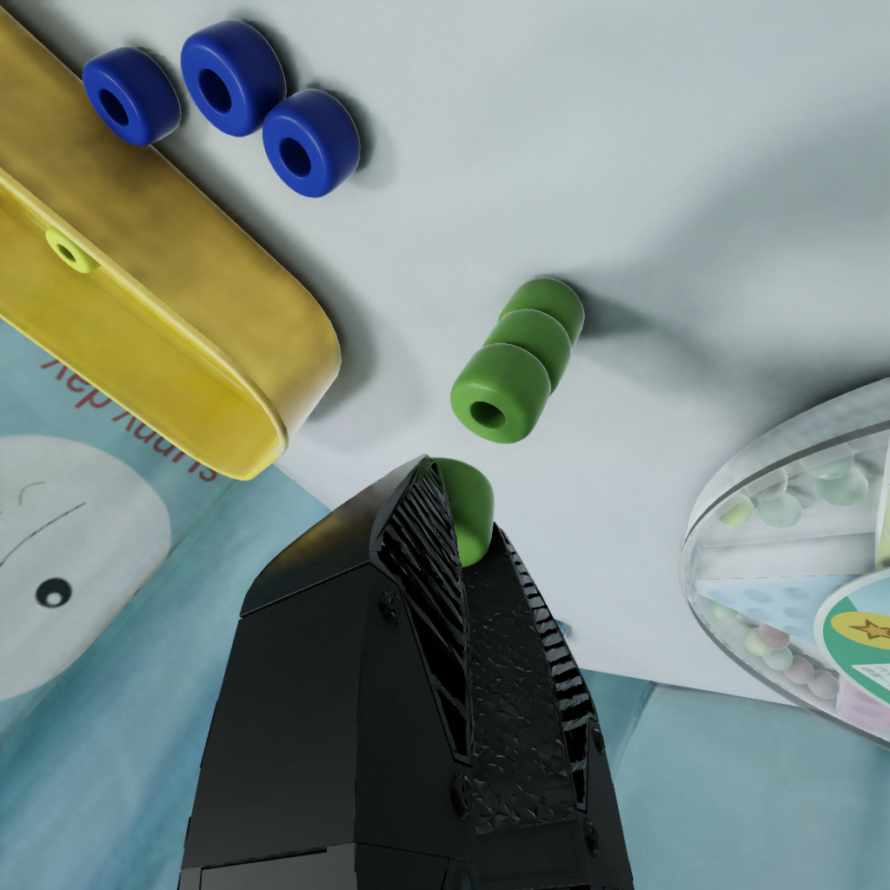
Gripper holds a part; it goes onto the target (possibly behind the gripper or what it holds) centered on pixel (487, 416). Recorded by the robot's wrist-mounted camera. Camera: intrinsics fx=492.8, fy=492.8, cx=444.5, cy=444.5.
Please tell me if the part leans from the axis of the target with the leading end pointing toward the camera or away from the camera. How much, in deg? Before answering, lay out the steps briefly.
Leading end at x=445, y=484
10 mm back along its center line: x=439, y=515
If it were straight, that would be at x=427, y=513
The difference has a component of 2.4 px toward the camera
At about 1.49 px/mm, that's 2.4 / 1.49 = 1.6 mm
Its back end leans asin(1.6 / 10) = 9° that way, so its leading end points away from the camera
=> Away, 9°

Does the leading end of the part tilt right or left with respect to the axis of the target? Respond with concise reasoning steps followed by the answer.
Leading end at x=445, y=484
10 mm back along its center line: x=439, y=515
If it were straight, that would be at x=427, y=513
The difference has a component of 10.8 px right
At about 3.82 px/mm, that's 10.8 / 3.82 = 2.8 mm
Its back end leans asin(2.8 / 10) = 16° that way, so its leading end points left
=> Left

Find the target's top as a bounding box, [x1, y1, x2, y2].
[448, 383, 528, 445]

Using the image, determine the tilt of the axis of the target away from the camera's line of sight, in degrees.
54°

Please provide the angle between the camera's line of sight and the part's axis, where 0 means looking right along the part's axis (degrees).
56°

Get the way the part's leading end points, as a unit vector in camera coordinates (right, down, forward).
[0.15, -0.76, 0.63]

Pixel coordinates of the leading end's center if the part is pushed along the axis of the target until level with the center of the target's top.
x=485, y=416
